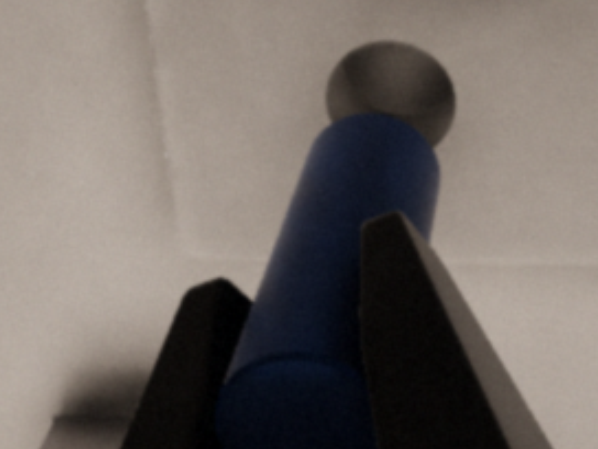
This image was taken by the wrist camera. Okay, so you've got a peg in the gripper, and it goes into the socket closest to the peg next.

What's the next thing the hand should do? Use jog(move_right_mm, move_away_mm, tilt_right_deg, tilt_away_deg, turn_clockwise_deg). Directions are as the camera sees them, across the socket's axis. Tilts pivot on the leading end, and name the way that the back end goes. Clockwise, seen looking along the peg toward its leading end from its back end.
jog(-0.3, 0.1, 0, 0, 0)

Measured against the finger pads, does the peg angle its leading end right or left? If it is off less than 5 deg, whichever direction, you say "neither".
neither

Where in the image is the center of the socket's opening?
[390, 101]

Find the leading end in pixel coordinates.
[373, 173]

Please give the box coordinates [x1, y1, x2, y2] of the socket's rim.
[327, 41, 454, 159]

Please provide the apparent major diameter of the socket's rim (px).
130

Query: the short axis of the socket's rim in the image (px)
116

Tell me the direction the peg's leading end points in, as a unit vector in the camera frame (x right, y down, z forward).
[0.14, -0.41, 0.90]

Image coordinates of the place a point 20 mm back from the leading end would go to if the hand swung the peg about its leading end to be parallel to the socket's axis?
[348, 261]

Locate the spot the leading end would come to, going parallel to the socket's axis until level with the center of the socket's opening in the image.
[393, 101]
